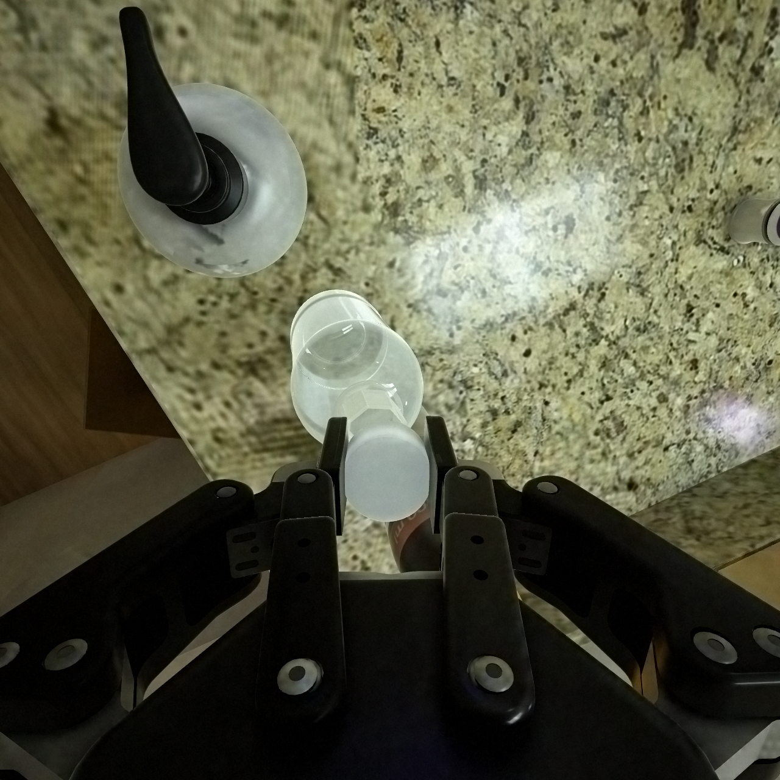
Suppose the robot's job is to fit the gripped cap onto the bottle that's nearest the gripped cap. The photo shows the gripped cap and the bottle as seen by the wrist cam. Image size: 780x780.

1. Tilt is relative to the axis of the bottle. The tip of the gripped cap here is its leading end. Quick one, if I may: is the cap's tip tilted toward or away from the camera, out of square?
Away

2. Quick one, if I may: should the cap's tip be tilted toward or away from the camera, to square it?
Toward

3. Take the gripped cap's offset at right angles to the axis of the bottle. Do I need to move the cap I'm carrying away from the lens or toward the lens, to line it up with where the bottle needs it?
I need to move it toward the lens.

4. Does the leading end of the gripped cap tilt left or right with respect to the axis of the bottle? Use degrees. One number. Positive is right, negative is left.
6
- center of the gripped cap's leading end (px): [386, 461]
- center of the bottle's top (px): [376, 433]
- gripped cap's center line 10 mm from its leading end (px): [386, 471]
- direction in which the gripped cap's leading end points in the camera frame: [-0.03, -0.18, 0.98]
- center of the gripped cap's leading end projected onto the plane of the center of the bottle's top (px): [381, 448]
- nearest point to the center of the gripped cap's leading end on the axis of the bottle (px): [381, 445]
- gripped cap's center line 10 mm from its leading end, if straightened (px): [391, 475]
